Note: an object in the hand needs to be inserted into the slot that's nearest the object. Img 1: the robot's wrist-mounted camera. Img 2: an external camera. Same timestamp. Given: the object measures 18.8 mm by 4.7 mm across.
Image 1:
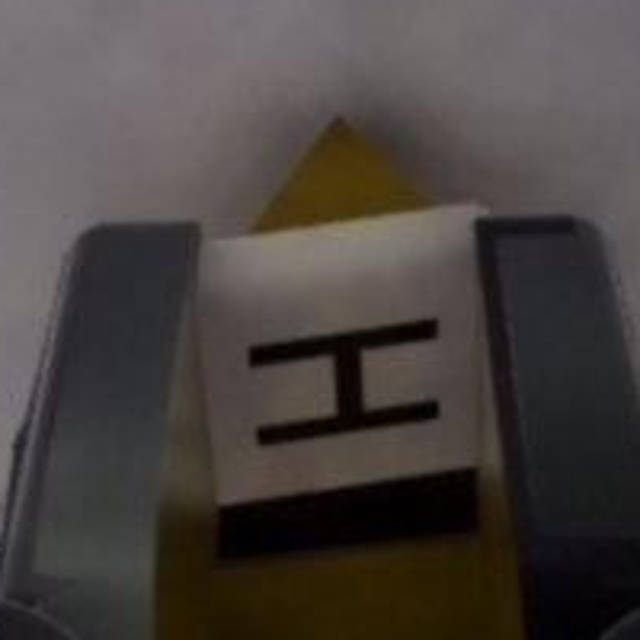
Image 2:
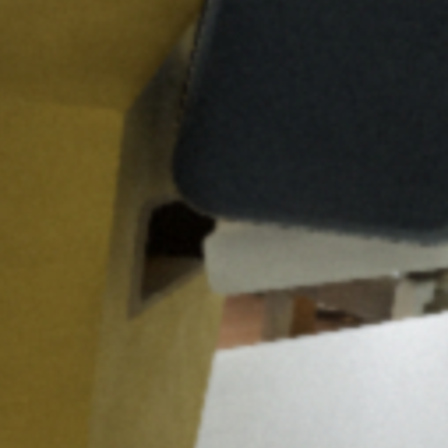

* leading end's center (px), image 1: (349, 462)
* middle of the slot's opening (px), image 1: (355, 508)
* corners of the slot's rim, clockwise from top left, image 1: (194, 492), (516, 454), (527, 525), (190, 564)
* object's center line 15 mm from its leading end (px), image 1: (339, 294)
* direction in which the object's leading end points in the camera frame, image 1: [0.09, 0.77, 0.64]
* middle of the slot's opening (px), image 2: (185, 237)
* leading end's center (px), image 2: (239, 236)
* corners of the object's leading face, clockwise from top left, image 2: (193, 239), (265, 186), (273, 233), (204, 300)
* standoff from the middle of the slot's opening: 4 mm
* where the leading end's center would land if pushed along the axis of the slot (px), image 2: (185, 232)
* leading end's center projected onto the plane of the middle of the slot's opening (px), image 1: (358, 512)

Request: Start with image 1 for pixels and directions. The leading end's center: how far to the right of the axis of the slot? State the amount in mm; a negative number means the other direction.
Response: 0

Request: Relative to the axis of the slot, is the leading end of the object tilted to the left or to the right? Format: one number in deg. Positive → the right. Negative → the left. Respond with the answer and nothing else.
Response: -5

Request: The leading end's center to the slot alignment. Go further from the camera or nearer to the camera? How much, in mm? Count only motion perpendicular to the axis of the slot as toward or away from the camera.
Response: 0 mm

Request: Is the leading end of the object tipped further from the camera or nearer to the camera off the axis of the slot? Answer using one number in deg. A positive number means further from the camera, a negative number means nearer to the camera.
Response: +13

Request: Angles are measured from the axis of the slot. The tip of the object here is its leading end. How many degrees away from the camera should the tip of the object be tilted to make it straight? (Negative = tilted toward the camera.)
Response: -13°

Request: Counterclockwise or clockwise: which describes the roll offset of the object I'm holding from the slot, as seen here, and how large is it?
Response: Counterclockwise, 8°.

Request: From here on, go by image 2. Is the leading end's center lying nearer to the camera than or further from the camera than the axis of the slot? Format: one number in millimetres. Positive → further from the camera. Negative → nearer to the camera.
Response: 0

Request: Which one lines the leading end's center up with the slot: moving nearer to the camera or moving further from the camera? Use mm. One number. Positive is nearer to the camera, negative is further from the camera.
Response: 0
